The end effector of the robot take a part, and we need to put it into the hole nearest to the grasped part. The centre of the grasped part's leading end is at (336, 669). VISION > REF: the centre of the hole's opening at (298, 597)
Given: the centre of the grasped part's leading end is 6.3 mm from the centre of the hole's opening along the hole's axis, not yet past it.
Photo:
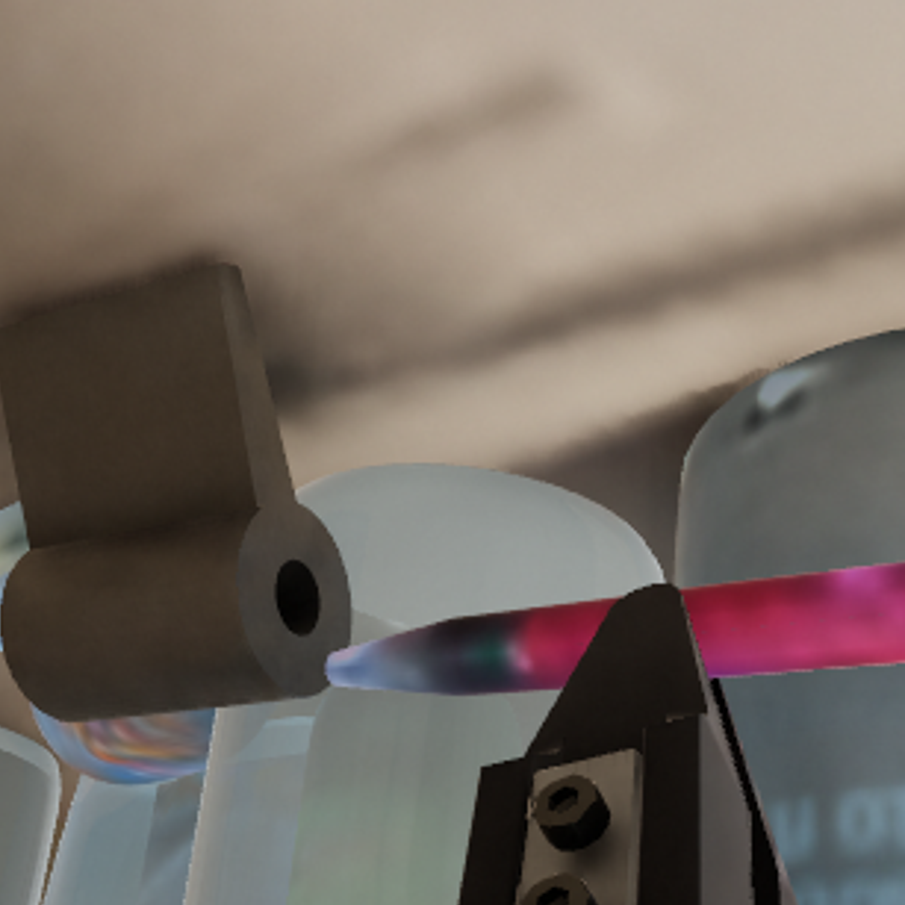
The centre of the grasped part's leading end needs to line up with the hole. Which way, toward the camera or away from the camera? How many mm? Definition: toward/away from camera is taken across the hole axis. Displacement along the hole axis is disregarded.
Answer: Away, 3.0 mm

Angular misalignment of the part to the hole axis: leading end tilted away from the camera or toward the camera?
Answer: Away

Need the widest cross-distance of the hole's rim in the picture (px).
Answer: 77 px

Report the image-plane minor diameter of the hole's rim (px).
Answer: 44 px

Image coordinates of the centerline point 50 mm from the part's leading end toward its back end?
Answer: (704, 632)

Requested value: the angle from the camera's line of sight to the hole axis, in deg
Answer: 56 degrees

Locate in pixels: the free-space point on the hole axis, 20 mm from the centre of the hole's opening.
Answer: (431, 578)

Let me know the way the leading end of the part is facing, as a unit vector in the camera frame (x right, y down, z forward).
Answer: [-0.85, 0.08, 0.53]

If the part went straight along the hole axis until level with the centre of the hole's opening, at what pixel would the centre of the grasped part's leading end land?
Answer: (295, 673)

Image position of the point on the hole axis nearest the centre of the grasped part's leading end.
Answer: (338, 591)

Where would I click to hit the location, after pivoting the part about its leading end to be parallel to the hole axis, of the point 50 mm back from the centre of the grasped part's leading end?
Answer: (717, 624)
